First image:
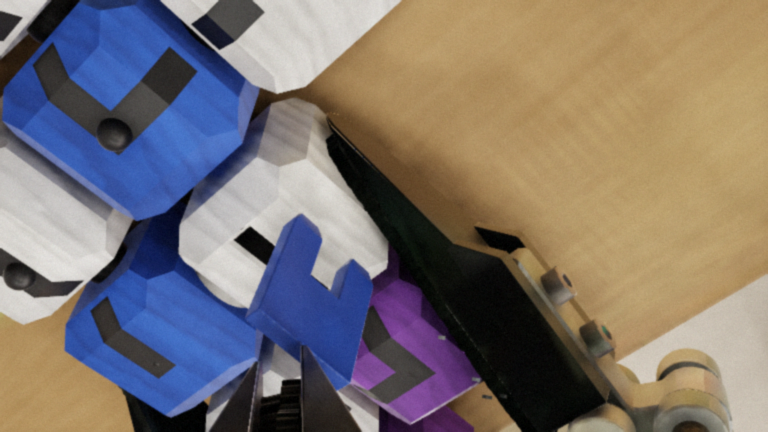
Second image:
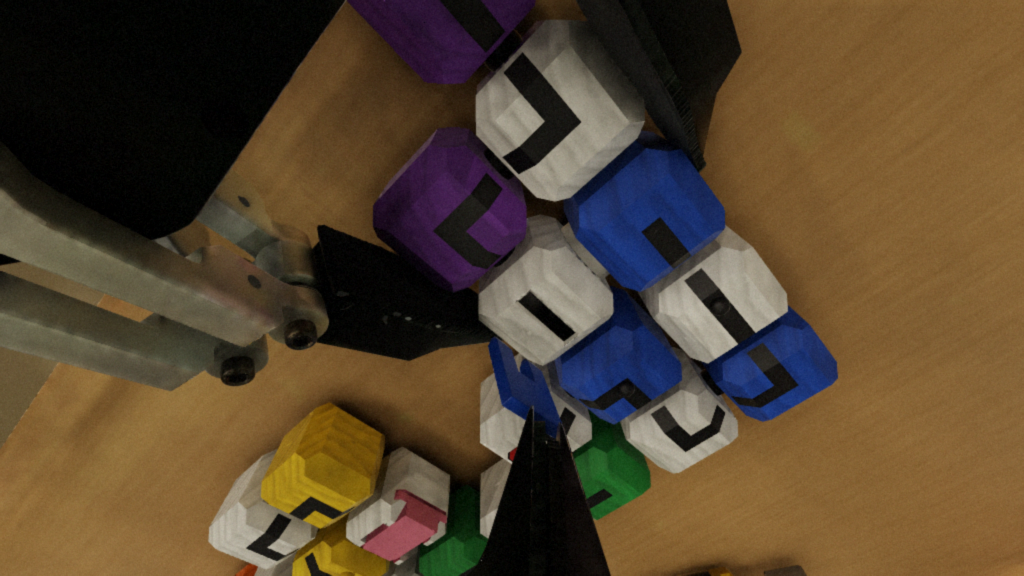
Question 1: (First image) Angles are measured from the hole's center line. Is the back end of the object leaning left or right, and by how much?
Left, 8°

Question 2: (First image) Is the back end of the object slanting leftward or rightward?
It slants leftward.

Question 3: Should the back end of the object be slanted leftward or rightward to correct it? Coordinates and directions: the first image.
It should be slanted rightward.

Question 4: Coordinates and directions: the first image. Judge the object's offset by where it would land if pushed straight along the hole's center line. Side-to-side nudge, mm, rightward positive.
-7.3 mm

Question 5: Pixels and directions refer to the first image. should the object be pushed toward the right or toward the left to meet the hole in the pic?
toward the left

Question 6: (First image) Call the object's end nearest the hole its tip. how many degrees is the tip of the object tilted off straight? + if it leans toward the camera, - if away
+3°

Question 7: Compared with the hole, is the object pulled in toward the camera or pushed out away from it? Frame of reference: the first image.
Pulled in

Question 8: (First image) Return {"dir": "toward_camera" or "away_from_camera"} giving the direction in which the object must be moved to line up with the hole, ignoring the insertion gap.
{"dir": "away_from_camera"}

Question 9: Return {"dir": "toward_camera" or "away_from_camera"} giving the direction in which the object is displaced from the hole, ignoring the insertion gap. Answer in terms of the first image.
{"dir": "toward_camera"}
